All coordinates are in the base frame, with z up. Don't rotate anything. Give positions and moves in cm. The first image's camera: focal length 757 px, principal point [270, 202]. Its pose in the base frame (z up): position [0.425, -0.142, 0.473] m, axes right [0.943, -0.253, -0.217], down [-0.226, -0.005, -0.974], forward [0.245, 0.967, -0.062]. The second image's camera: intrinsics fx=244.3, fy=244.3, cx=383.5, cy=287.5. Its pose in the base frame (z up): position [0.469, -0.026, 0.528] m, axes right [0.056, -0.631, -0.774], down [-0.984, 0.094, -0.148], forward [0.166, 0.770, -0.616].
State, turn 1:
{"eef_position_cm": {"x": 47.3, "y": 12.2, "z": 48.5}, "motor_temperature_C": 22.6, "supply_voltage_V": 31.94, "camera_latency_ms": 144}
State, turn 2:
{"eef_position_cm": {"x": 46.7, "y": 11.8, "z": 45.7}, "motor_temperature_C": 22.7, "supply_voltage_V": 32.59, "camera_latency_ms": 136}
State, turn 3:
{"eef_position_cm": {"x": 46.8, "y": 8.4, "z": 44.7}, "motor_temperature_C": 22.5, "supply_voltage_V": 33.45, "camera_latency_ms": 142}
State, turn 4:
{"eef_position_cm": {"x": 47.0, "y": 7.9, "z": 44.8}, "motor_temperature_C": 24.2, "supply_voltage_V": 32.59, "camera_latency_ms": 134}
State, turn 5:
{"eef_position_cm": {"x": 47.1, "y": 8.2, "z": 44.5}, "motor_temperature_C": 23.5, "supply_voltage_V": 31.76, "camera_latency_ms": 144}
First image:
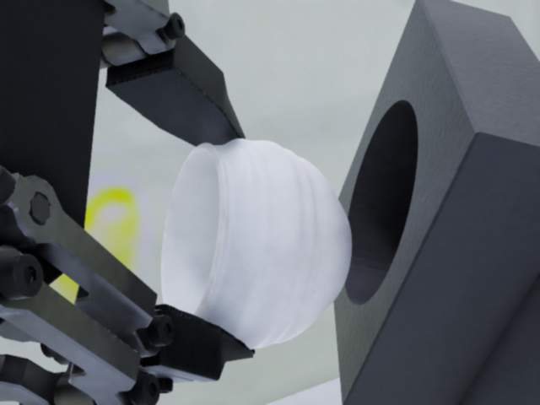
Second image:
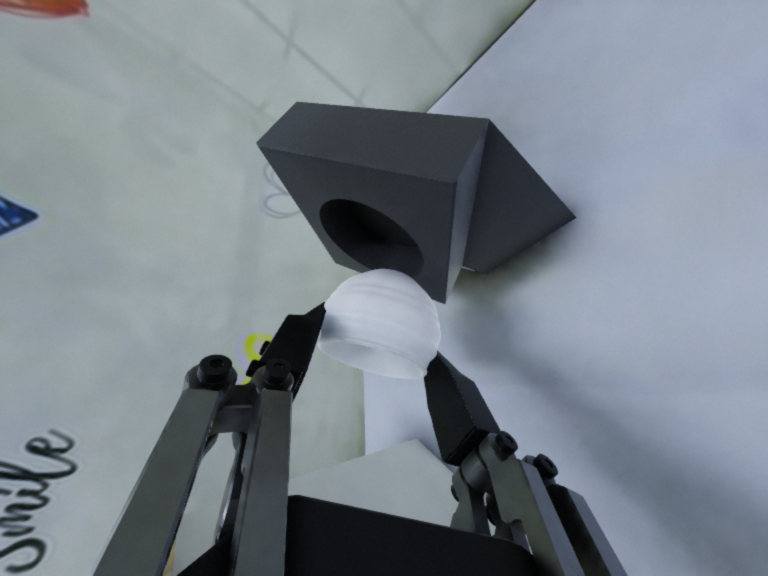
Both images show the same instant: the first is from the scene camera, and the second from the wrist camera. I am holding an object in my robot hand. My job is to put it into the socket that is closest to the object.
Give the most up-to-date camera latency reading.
144 ms
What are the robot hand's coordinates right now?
{"x": 47.1, "y": 8.2, "z": 44.5}
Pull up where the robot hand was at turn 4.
{"x": 47.0, "y": 7.9, "z": 44.8}
